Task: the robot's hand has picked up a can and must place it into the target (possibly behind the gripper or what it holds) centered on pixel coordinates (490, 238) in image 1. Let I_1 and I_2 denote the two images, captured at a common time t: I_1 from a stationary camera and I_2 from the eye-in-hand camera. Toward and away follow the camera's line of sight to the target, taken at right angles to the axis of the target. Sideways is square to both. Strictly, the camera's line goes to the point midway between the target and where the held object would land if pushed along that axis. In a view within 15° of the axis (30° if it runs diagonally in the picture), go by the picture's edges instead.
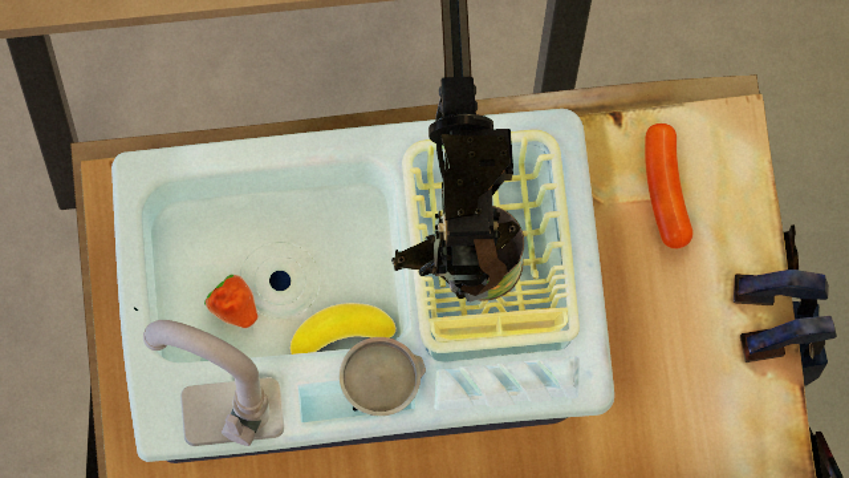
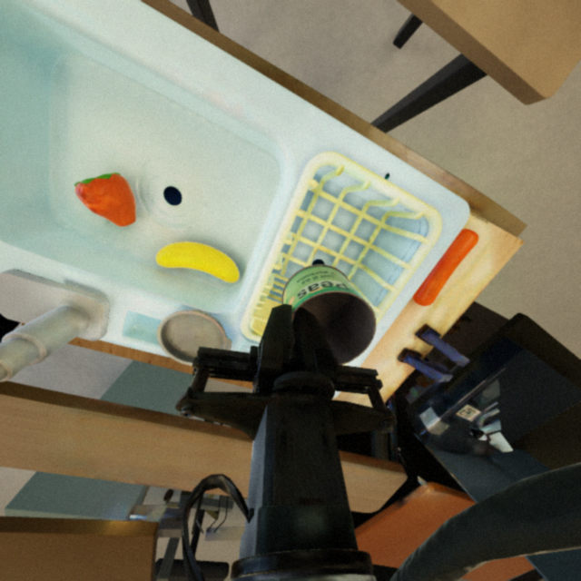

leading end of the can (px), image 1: (482, 262)
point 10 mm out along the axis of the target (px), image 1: (490, 235)
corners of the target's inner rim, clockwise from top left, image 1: (409, 148), (549, 135), (572, 330), (430, 343)
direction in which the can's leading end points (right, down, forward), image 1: [-0.01, 0.29, 0.96]
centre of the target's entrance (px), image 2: (334, 282)
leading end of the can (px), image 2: (317, 298)
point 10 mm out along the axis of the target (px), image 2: (337, 286)
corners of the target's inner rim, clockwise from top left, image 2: (321, 154), (441, 223), (343, 364), (243, 332)
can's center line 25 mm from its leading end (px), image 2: (322, 311)
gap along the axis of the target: 3 mm
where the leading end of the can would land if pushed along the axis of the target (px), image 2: (316, 296)
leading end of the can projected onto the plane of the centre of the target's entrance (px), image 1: (482, 263)
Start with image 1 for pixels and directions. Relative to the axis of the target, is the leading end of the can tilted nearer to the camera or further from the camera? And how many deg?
0 degrees
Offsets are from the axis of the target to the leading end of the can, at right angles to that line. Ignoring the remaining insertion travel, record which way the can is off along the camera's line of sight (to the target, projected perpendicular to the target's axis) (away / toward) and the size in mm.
Toward, 21 mm
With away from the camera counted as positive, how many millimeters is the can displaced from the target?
-21 mm
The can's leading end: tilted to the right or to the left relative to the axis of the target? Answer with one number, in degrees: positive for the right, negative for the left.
0
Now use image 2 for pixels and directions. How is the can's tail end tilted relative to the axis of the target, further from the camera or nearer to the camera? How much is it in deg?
1 degree nearer
